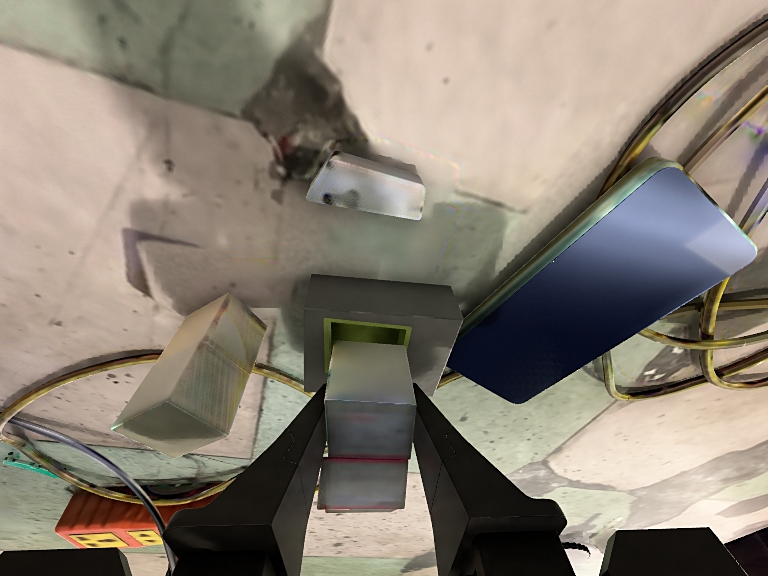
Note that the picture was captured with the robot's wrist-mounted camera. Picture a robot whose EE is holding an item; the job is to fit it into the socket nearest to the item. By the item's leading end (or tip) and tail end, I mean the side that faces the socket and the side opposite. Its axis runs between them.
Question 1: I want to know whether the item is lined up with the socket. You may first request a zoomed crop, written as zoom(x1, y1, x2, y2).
zoom(280, 280, 470, 470)
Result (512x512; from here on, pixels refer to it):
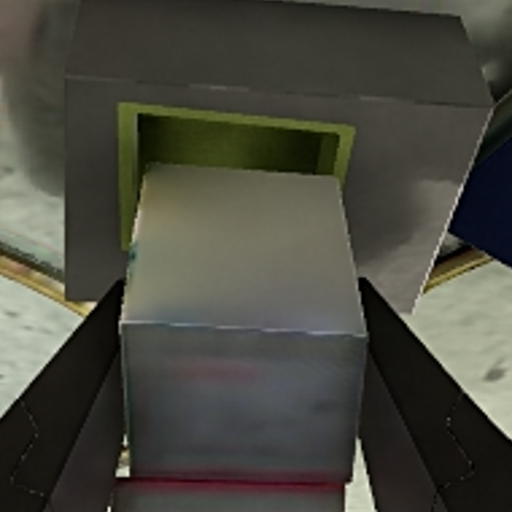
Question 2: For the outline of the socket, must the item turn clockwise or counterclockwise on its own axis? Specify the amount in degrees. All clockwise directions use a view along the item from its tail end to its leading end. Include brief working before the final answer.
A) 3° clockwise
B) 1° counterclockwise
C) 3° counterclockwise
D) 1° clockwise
Across its leading end, its midline runs from (145, 233) to (334, 239)
Matched to the socket, that would run from (146, 228) to (334, 244)
So it's rolled about 3° counterclockwise
=> A
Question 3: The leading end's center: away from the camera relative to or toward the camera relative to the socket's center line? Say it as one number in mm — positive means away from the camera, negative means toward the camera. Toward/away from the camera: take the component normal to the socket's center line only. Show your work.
Leading end at (241, 236), socket at (231, 188)
Gap along the axis ≈ 11.4 mm
Pushed straight in, it lands at (239, 194)
Its miss has a component of 6.4 px away from the camera
Scale that way ≈ 3.24 px/mm
Offset = 6.4 / 3.24 = 2.0 mm
=> 2.0
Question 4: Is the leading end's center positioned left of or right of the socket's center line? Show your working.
Leading end at (241, 236), socket at (231, 188)
Gap along the axis ≈ 11.4 mm
Pushed straight in, it lands at (239, 194)
Its miss has a component of 8.4 px right
Scale that way ≈ 4.71 px/mm
Offset = 8.4 / 4.71 = 1.8 mm
=> Right
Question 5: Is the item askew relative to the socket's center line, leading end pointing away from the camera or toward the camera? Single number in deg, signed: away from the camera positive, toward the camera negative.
12
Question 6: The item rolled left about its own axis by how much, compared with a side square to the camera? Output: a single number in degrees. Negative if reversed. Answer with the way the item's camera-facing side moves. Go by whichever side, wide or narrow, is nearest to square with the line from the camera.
-3
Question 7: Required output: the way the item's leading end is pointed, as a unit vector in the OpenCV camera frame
[-0.04, -0.41, 0.91]
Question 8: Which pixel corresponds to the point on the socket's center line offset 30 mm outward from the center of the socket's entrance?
(233, 310)
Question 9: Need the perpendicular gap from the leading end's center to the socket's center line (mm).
2.7 mm
